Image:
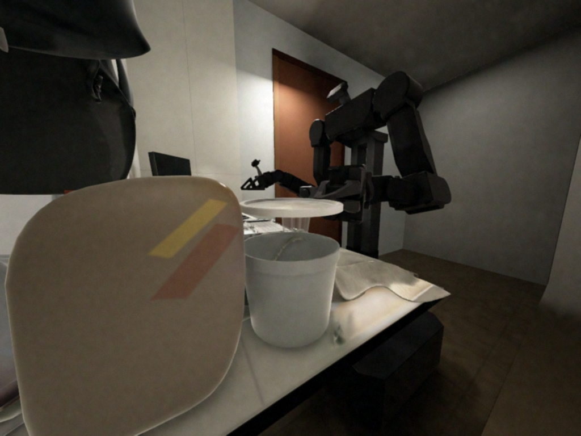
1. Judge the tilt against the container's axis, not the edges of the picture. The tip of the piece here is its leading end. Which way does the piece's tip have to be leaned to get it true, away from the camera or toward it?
Toward

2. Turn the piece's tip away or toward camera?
toward

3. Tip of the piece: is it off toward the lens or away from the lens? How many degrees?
Away from the lens, 4°

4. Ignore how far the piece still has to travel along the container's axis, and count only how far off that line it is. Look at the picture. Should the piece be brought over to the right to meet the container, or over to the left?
left
